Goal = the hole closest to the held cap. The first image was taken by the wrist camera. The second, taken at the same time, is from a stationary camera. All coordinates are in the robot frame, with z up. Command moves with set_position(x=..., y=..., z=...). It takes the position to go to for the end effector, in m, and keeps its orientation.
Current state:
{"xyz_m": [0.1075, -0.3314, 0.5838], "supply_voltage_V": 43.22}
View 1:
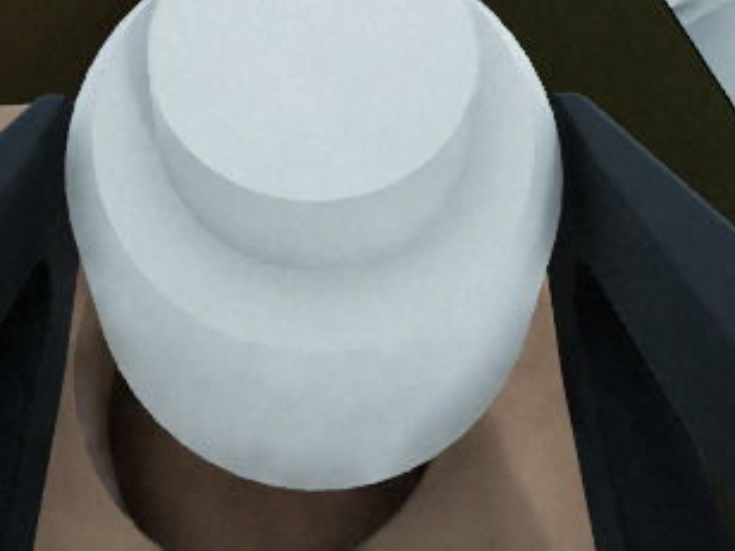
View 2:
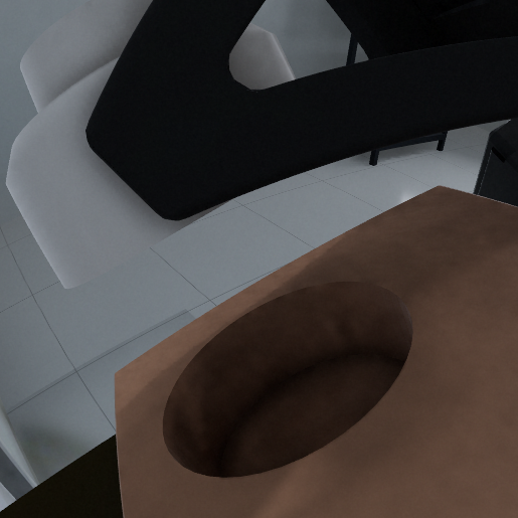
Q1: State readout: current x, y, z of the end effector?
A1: [0.1075, -0.3314, 0.5838]

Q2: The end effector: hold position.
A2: set_position(x=0.1075, y=-0.3314, z=0.5838)
